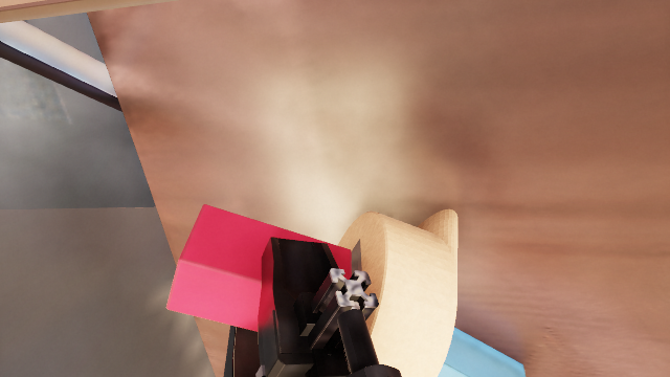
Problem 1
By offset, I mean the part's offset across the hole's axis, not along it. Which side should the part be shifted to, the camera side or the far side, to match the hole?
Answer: The far side, 7.7 mm.
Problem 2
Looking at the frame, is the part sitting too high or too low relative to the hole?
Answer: Too low
